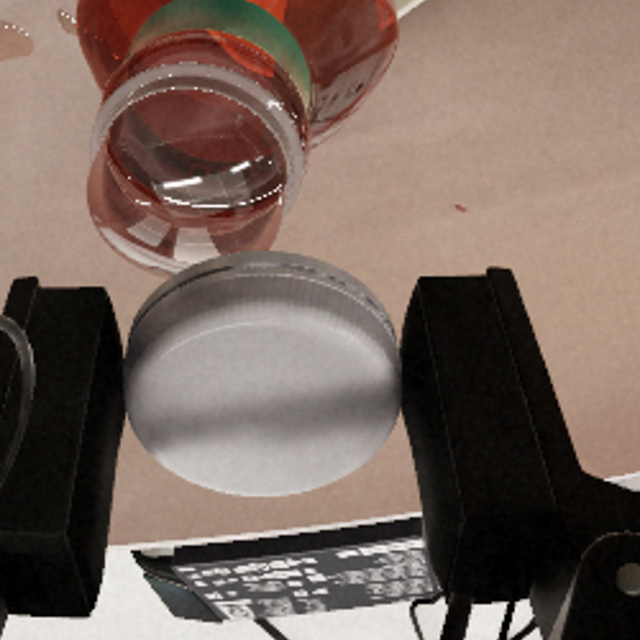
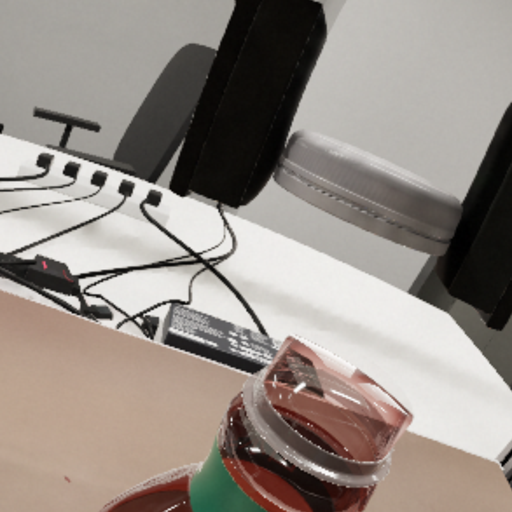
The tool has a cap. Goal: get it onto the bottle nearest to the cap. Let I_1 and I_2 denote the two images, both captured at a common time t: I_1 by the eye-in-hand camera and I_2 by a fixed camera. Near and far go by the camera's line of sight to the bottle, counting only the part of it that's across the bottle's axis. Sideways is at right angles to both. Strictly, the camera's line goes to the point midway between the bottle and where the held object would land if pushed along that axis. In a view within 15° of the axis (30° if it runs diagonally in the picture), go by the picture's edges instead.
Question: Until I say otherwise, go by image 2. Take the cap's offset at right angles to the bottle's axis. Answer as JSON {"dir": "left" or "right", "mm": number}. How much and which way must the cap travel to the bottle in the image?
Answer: {"dir": "right", "mm": 17.2}

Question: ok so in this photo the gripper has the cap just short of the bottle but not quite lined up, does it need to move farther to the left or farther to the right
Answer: farther to the right

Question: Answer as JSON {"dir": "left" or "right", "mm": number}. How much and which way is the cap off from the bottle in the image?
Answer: {"dir": "left", "mm": 17.2}

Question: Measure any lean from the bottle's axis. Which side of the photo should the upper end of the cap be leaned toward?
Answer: The right.

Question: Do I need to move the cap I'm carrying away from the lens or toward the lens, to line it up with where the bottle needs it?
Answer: I need to move it toward the lens.

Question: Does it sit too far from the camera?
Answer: Yes.

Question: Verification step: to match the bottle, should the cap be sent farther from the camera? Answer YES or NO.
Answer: NO
